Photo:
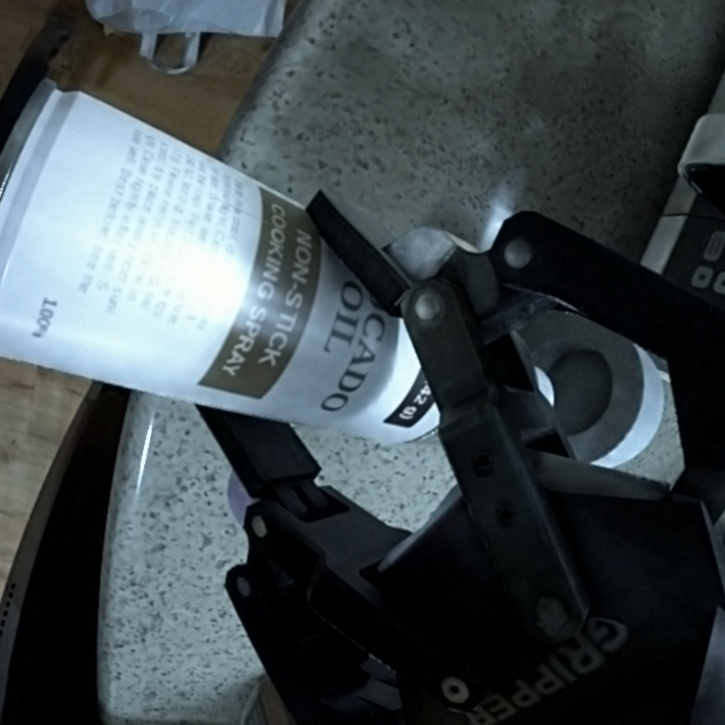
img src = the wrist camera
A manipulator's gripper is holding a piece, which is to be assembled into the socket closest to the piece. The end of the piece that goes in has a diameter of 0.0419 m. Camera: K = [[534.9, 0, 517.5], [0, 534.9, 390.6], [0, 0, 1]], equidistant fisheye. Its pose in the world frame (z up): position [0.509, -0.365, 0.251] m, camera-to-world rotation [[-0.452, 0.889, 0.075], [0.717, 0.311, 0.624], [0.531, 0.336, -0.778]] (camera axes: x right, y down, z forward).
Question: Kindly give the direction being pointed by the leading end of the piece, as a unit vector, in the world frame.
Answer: [0.01, 0.95, -0.31]
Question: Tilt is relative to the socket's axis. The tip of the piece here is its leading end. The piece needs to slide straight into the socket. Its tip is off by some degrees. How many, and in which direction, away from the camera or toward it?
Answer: 7 degrees, toward the camera.
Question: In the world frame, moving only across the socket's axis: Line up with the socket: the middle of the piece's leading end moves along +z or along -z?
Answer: +z
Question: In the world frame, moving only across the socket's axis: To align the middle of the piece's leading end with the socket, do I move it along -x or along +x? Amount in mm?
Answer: -x, 13 mm
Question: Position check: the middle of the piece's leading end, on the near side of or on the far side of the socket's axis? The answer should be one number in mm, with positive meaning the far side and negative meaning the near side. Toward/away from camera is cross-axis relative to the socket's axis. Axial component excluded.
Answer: 12
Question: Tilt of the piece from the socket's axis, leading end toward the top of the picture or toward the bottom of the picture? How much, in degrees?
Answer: Down, 1°
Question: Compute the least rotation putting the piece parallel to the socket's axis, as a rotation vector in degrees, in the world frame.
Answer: [-7, 0, 0]
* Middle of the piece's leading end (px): (522, 401)
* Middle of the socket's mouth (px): (563, 386)
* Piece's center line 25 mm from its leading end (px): (489, 389)
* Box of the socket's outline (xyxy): [518, 337, 612, 436]
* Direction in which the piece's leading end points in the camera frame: [0.51, 0.20, 0.84]
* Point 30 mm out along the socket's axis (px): (536, 374)
